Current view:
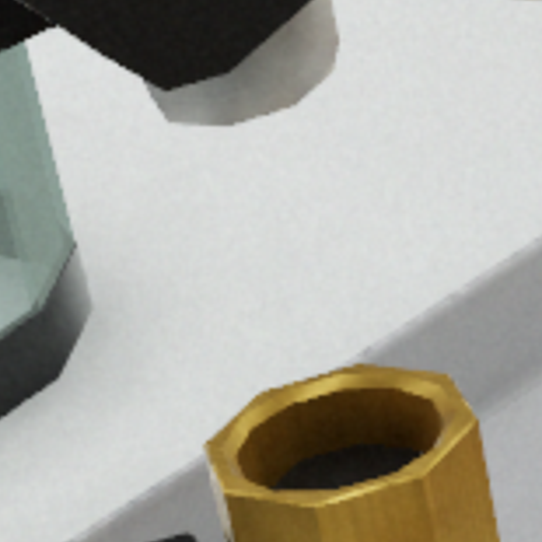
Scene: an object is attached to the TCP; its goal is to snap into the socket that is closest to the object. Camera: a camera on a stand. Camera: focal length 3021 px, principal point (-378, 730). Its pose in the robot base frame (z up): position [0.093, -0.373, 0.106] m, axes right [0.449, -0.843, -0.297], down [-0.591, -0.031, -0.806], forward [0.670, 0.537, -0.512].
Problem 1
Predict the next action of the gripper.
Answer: Shift the object 1.9 mm to the right and 1.2 mm nearer to the camera. Then push it straight in.

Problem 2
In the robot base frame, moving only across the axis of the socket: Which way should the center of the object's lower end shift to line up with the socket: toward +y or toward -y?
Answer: -y

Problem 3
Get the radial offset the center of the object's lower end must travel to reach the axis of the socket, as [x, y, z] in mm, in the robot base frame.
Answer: [-0.4, -2.2, 0.0]
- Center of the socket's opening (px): (337, 430)
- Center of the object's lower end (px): (244, 87)
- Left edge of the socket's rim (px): (230, 454)
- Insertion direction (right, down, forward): [0.30, 0.81, 0.51]
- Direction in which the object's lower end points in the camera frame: [0.30, 0.80, 0.52]
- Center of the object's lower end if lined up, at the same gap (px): (267, 87)
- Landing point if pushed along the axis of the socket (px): (315, 428)
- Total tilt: 1 deg
